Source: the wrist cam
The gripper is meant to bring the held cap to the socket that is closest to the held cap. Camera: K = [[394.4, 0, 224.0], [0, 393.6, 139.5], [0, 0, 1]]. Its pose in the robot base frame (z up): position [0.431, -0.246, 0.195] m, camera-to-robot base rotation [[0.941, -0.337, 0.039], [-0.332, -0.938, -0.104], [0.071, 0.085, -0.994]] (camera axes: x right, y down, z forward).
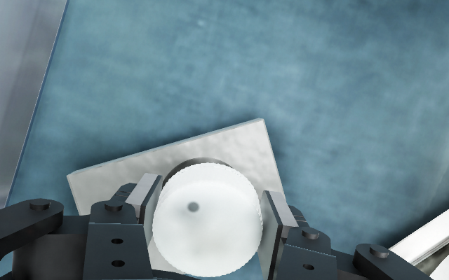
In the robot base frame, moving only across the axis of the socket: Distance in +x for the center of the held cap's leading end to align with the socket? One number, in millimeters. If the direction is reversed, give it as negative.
-2.6
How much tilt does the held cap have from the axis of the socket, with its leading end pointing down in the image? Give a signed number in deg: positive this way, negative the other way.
-14
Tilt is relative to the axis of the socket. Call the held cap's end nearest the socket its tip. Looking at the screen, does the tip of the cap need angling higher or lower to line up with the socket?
Lower
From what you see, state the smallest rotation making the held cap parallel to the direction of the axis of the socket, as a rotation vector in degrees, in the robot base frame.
[-12, 8, 0]
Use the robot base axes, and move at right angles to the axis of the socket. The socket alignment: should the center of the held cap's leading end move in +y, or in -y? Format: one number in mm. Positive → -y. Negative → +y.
2.0
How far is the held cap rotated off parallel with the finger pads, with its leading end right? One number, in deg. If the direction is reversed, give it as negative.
-1
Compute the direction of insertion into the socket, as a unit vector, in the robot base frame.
[0.00, 0.00, -1.00]
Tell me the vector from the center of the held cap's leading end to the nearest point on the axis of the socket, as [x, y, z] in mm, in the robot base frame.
[-2.6, -2.0, 0.0]
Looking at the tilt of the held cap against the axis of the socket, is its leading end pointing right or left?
Right
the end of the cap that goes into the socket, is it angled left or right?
right
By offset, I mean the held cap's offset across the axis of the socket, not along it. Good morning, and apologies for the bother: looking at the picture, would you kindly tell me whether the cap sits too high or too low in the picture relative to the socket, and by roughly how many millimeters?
Too high, by 2.7 mm
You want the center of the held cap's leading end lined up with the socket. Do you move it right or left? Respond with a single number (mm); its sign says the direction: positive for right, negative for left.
-1.8
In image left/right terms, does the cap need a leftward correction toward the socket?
Yes
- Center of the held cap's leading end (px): (208, 208)
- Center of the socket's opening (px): (203, 201)
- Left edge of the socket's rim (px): (157, 202)
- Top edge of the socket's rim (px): (203, 157)
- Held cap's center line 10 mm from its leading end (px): (208, 221)
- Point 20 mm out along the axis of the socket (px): (204, 213)
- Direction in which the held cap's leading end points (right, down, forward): [-0.01, -0.32, 0.95]
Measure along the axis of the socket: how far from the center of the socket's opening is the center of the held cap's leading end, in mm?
Can't tell exactly when looking along the axis: roughly 13 to 32 mm. A side view would help.
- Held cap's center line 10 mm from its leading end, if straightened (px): (209, 215)
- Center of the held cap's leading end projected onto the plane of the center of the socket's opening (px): (207, 195)
